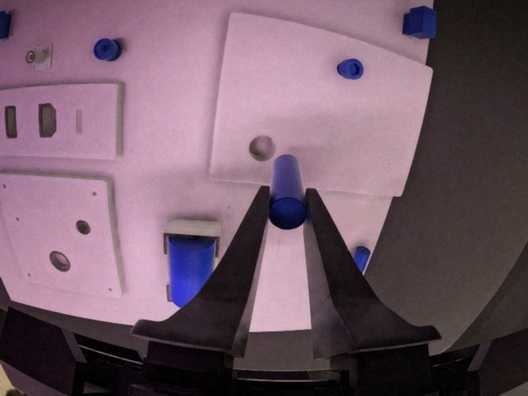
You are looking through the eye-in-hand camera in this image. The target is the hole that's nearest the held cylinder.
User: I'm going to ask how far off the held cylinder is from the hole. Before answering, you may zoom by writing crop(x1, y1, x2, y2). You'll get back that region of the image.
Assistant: crop(210, 70, 370, 230)
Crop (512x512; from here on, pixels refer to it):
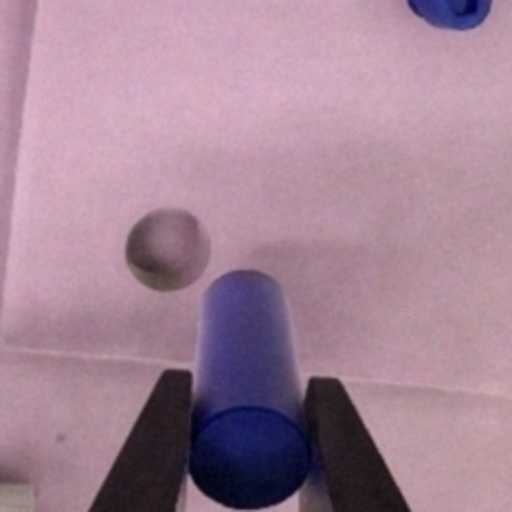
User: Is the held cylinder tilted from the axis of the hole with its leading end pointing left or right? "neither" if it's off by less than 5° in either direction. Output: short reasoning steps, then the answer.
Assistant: Leading end at [245, 310]
30 mm back along its center line: [246, 388]
If it were straight, that would be at [291, 373]
The difference has a component of 43.2 px left
At about 6.53 px/mm, that's 43.2 / 6.53 = 6.6 mm
Its rear end leans asin(6.6 / 30) = 13° that way, so its leading end points right
Answer: right
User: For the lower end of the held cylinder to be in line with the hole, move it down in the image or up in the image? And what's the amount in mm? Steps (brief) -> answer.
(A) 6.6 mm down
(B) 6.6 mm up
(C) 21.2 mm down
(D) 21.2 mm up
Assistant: Leading end at [245, 310], hole at [168, 250]
Gap along the axis ≈ 20.0 mm
Pushed straight in, it lands at [222, 280]
Its miss has a component of 31.9 px down in the image
Scale that way ≈ 4.87 px/mm
Offset = 31.9 / 4.87 = 6.6 mm
Answer: B
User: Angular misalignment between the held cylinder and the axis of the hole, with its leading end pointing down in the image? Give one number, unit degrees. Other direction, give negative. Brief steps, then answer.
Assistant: Leading end at [245, 310]
30 mm back along its center line: [246, 388]
If it were straight, that would be at [291, 373]
The difference has a component of 15.3 px down in the image
At about 6.24 px/mm, that's 15.3 / 6.24 = 2.5 mm
Its rear end leans asin(2.5 / 30) = 5° that way, so its leading end points up in the image
Answer: -5
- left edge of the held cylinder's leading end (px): [199, 308]
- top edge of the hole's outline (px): [168, 208]
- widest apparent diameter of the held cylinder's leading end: 90 px
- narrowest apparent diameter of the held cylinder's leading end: 82 px
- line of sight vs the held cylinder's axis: 23°
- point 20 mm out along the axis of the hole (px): [185, 277]
